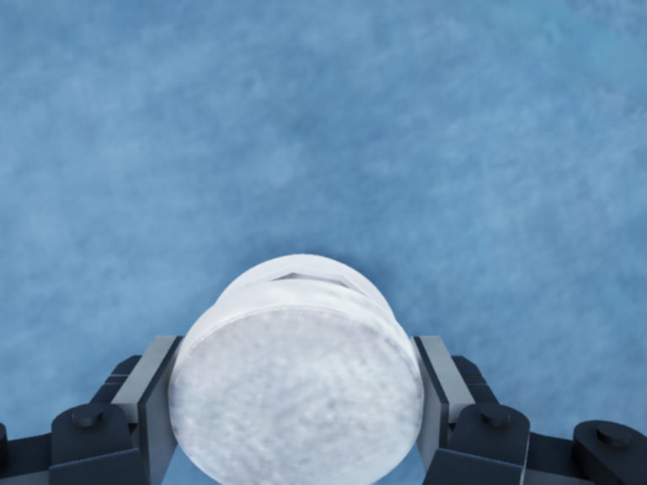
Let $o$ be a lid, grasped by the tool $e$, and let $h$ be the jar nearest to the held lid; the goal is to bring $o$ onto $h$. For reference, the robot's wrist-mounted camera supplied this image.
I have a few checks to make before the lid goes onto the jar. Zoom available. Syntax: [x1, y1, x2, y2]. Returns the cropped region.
[130, 95, 520, 485]
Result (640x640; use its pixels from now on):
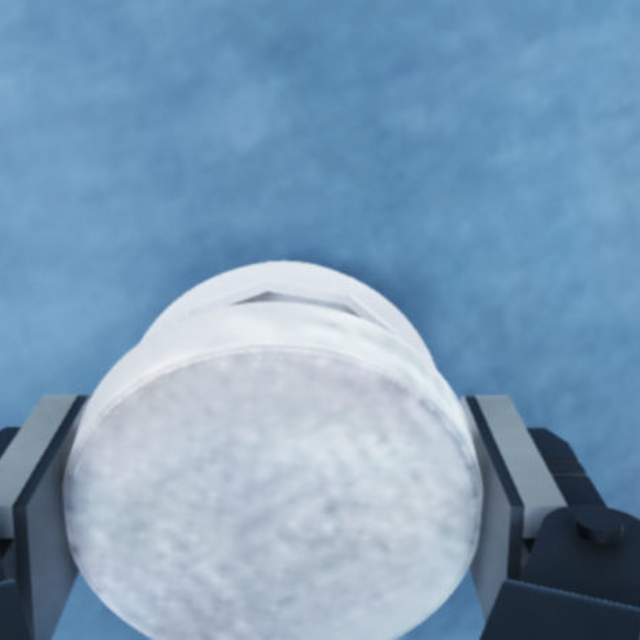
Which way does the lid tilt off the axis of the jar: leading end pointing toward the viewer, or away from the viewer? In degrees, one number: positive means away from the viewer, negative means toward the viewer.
-22
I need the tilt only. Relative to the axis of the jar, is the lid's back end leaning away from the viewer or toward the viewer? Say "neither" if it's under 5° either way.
away
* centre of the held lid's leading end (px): x=275, y=468
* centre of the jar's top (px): x=281, y=440
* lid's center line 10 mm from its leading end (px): x=273, y=517
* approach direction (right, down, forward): [-0.02, -0.09, 1.00]
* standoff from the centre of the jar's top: 14.3 mm
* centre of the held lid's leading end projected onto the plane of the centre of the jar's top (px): x=277, y=439
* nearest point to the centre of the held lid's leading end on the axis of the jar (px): x=280, y=468
